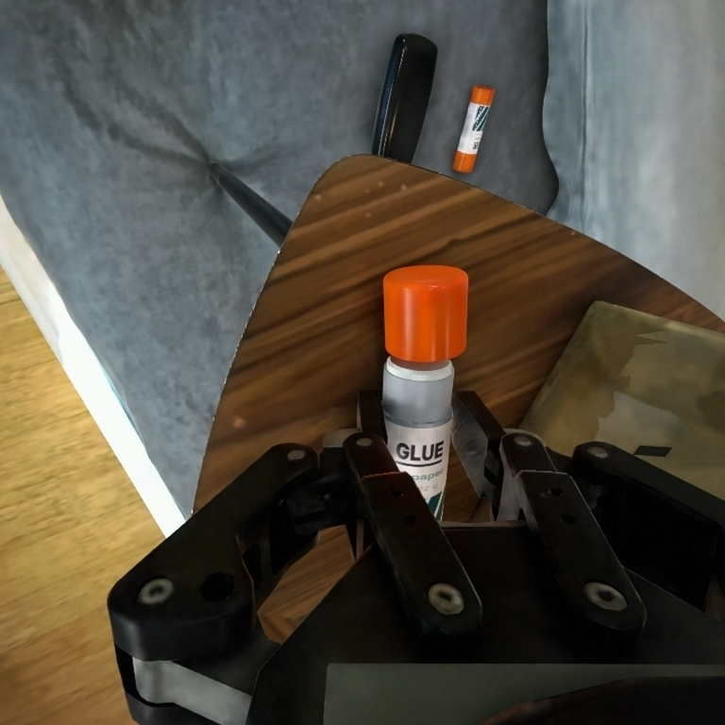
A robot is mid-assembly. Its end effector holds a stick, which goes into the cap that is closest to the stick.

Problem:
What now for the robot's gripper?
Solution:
Swing the stick's tail end 4° right and 2° away from the camera, pivoting on its leading end. Move the stick 0.0021 m right. Then guide it straight in.
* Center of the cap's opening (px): (425, 346)
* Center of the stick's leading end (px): (419, 358)
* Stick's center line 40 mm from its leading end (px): (412, 457)
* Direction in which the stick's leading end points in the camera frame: [0.02, -0.93, -0.38]
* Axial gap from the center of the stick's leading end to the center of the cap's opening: 0.0046 m
